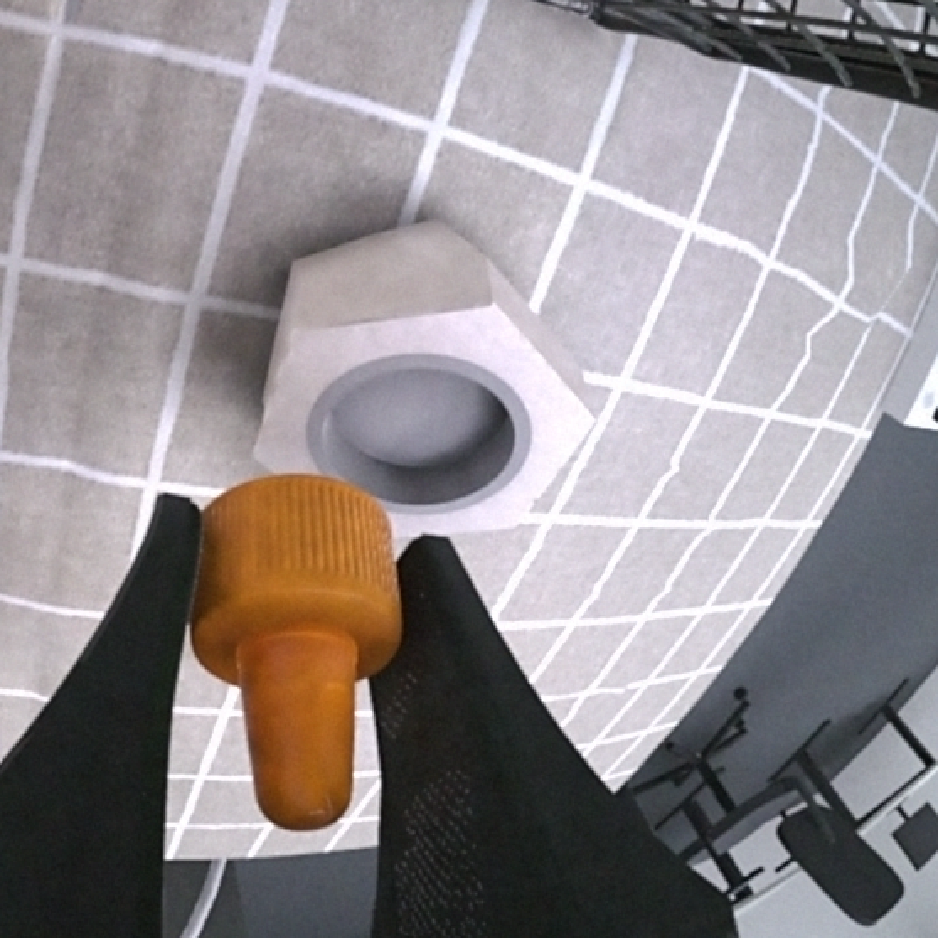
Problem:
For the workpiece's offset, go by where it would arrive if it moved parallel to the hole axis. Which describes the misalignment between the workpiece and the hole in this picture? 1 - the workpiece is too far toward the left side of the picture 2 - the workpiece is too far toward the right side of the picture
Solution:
1

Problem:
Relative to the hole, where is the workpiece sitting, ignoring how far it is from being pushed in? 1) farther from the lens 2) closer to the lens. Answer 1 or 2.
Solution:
2

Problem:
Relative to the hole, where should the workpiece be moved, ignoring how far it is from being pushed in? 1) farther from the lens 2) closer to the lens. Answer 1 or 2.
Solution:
1

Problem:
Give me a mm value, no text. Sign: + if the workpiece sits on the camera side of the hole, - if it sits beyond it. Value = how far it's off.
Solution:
6.0

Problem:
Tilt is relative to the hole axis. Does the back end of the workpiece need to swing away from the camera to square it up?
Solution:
Yes

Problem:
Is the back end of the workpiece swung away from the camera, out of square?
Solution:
No

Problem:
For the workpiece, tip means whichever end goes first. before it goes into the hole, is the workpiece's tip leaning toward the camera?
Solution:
no

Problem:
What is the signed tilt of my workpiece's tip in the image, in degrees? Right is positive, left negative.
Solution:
-11°

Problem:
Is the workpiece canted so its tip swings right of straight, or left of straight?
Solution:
Left

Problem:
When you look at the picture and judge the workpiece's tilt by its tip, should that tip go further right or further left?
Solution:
The tip should go further right.
